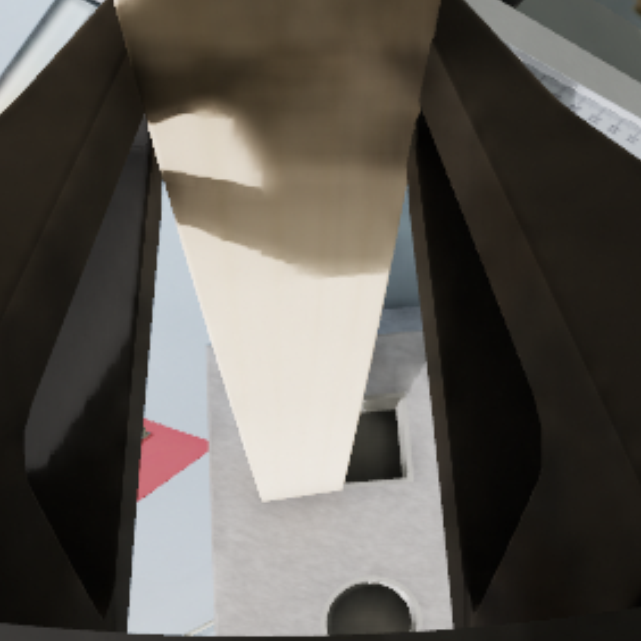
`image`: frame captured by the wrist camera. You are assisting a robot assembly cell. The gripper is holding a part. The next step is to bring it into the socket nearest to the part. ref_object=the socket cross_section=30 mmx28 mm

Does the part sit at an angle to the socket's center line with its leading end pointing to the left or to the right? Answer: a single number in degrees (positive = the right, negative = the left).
-1
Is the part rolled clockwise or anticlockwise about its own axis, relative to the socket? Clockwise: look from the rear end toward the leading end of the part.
anticlockwise
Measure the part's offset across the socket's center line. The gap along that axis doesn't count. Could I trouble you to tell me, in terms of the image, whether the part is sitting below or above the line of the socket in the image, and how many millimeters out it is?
Below, 6 mm
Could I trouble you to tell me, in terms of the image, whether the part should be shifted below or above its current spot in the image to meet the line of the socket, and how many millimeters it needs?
Above, 6 mm
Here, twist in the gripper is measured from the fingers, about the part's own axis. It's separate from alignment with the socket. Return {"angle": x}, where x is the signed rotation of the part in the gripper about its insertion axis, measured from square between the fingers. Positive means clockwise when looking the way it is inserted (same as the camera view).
{"angle": -8}
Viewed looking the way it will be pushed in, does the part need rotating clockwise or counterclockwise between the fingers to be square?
clockwise
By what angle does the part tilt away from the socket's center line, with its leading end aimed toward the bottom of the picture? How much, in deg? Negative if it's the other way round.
1
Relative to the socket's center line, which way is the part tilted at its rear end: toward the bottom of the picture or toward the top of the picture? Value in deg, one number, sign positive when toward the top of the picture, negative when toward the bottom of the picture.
1
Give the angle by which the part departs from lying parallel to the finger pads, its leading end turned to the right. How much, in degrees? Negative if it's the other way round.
0
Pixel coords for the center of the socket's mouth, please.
(358, 441)
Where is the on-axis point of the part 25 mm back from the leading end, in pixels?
(295, 448)
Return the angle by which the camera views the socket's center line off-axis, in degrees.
9°
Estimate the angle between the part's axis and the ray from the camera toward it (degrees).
9°
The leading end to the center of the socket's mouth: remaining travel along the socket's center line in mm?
Can't tell exactly from nearly end-on: about 0 to 34 mm. A side view would settle it.
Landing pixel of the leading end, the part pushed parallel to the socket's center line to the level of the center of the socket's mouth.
(296, 461)
